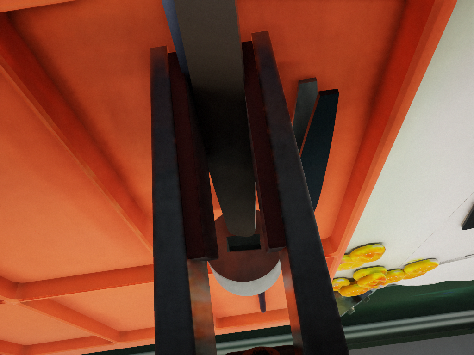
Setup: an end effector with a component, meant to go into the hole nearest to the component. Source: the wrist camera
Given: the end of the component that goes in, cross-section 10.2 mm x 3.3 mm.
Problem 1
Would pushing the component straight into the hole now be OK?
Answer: Not yet. Turn the component 11.0 deg counterclockwise, as seen from its back end. Then slide it straight in.
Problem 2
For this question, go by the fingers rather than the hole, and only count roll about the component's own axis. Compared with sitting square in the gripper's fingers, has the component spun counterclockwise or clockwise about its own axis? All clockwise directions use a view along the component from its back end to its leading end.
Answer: clockwise
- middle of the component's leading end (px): [242, 232]
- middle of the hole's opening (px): [243, 242]
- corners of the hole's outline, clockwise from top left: [226, 236], [259, 233], [261, 248], [227, 251]
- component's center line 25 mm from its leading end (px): [236, 198]
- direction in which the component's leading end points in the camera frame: [0.09, 0.55, 0.83]
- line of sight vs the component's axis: 24.9 deg
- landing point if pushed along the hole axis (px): [244, 242]
